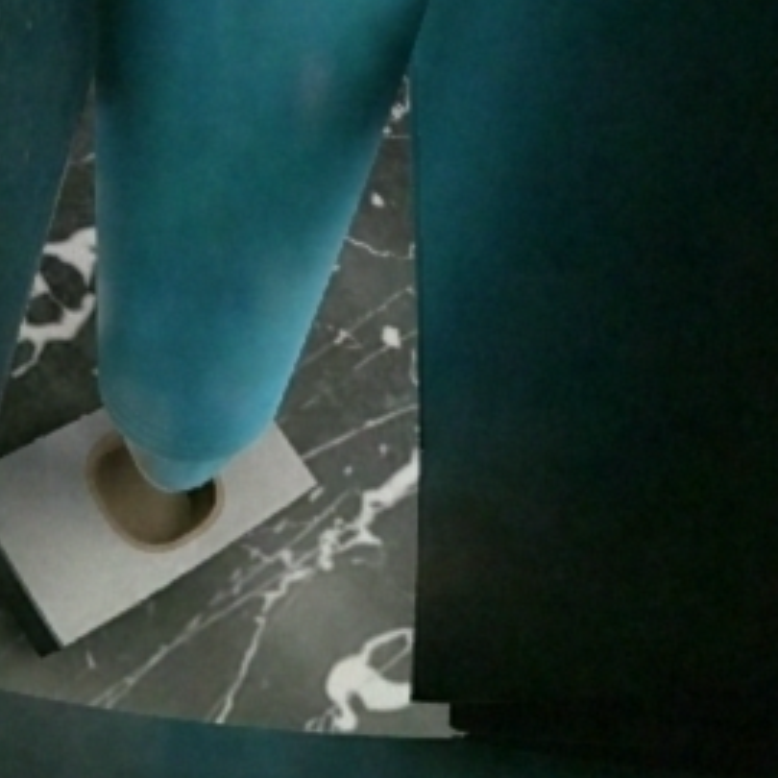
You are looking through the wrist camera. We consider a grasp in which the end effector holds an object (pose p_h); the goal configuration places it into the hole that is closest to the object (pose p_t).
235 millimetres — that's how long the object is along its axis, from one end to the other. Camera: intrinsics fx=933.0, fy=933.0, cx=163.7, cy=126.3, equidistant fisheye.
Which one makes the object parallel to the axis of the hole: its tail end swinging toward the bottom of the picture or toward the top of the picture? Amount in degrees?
down, 3°
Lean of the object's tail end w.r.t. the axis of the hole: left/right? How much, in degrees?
left, 15°
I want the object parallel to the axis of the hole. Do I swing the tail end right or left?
right
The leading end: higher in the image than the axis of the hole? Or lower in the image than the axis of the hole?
higher
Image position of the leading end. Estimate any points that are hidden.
(175, 457)
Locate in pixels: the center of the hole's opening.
(156, 482)
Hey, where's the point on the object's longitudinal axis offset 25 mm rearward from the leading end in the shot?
(185, 407)
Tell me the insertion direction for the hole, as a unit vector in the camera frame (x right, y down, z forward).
[-0.32, 0.60, 0.73]
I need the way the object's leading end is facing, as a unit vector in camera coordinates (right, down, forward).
[-0.06, 0.67, 0.74]
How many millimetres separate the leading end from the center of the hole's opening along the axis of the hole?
10.0 mm
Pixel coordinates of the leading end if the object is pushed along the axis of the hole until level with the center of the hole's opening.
(160, 470)
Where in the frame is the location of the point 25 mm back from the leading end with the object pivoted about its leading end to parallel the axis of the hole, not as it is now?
(220, 415)
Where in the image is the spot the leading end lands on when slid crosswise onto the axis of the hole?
(171, 469)
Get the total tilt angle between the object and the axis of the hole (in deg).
16°
